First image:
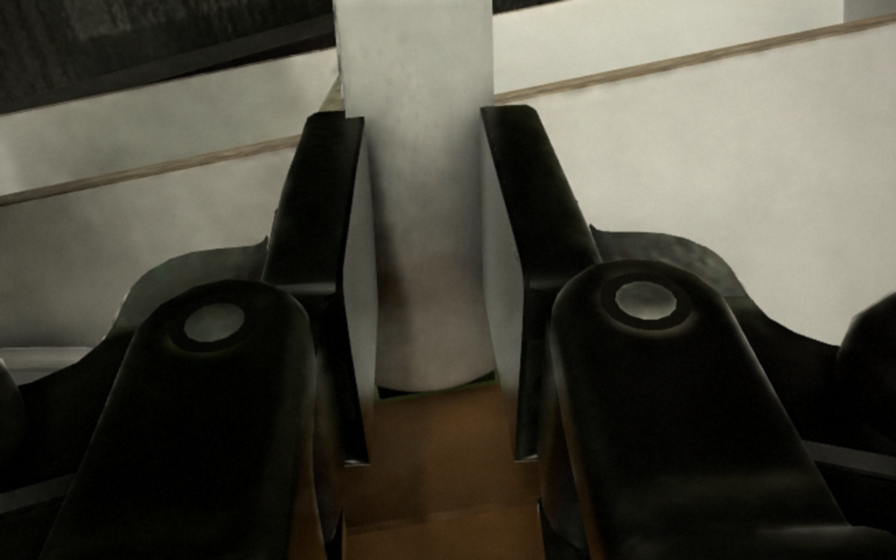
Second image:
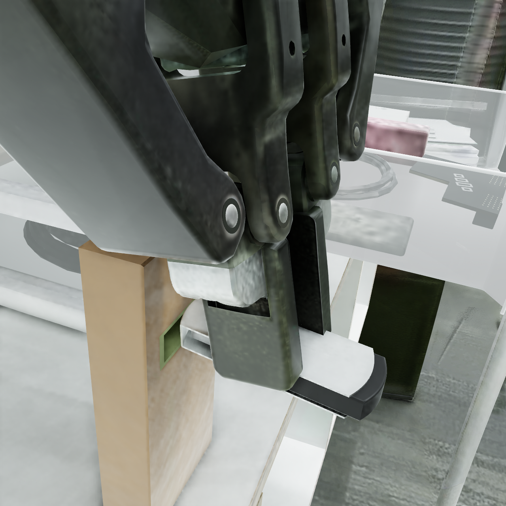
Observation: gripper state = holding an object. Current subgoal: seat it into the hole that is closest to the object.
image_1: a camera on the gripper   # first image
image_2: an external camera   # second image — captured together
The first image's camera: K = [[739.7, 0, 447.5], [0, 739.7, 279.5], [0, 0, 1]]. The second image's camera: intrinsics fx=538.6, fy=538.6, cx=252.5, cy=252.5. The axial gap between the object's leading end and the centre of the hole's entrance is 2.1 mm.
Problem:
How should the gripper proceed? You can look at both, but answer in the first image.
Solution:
Swing the object's back end 7° to the left, pivoting on its leading end. Turn it 7° clockwise, as seen from its back end. Shift the object 7 mm further from the camera. Then slide it straight in.
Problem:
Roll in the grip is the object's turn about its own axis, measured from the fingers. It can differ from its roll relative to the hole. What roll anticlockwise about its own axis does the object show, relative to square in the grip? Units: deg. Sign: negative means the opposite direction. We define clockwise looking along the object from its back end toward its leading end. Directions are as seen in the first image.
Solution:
8
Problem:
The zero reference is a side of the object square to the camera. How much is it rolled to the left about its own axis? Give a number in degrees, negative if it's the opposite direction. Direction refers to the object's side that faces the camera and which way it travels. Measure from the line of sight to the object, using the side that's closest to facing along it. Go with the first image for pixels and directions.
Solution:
-8
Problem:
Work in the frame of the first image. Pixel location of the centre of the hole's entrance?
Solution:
[433, 373]
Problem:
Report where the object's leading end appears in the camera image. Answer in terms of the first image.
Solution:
[432, 385]
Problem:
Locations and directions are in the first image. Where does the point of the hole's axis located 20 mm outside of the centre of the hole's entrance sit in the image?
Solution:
[409, 248]
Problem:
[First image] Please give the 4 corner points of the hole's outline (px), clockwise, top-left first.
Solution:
[373, 368], [490, 348], [498, 379], [371, 400]
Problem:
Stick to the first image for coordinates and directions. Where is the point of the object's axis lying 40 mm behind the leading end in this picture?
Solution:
[416, 87]
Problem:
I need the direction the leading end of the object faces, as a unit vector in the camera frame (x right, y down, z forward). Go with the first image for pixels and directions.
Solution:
[0.04, 0.93, 0.35]
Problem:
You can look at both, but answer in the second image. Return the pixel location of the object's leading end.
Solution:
[186, 312]
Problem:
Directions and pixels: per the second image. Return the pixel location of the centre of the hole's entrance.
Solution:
[179, 330]
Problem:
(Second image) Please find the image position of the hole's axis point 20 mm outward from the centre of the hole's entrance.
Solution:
[244, 351]
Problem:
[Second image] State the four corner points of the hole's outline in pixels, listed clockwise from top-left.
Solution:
[194, 301], [194, 326], [164, 362], [163, 335]
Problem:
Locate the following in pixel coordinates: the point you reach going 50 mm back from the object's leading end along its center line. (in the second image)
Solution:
[357, 382]
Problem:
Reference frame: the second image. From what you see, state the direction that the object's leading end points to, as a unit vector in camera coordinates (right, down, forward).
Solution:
[-0.88, -0.30, 0.37]
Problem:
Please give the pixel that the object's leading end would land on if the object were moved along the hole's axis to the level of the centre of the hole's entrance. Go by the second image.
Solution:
[180, 310]
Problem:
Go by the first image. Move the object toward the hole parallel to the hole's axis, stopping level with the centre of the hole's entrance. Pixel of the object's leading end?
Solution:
[435, 399]
